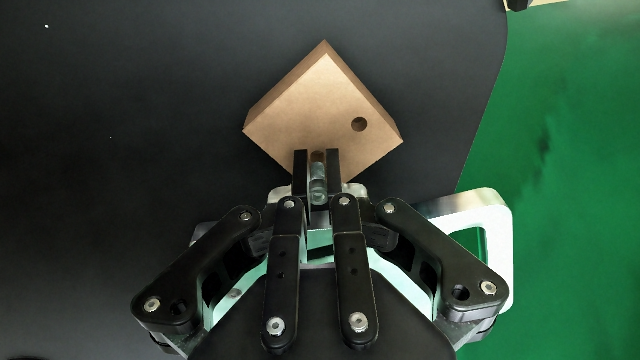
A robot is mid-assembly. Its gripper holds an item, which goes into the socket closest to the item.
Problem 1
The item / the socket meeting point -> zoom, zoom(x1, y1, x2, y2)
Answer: zoom(250, 110, 350, 210)
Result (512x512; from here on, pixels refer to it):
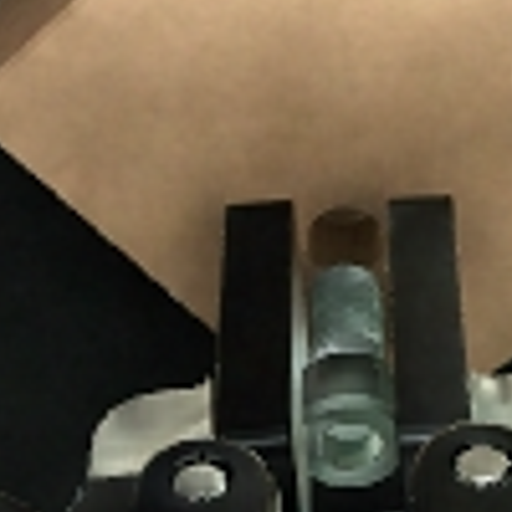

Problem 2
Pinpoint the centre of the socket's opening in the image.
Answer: (345, 241)

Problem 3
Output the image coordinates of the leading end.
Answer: (345, 292)

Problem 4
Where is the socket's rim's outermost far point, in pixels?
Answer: (346, 275)

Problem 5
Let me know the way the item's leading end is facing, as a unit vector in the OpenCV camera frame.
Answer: [-0.02, -0.65, 0.76]

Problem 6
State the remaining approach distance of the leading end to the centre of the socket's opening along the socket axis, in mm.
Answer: 2.6 mm

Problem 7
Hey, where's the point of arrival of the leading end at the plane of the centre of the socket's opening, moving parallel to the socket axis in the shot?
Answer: (345, 279)

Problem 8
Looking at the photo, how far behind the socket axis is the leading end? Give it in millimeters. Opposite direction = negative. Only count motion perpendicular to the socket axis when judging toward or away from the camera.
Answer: 4.9

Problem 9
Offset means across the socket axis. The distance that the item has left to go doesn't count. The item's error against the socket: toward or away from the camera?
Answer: Away

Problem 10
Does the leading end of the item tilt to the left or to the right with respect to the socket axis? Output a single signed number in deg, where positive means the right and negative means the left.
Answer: -0.1

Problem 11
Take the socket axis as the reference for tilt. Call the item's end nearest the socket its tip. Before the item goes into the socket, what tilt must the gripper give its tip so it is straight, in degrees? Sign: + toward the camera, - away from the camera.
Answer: -6.4°

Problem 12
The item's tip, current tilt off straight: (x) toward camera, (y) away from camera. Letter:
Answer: x
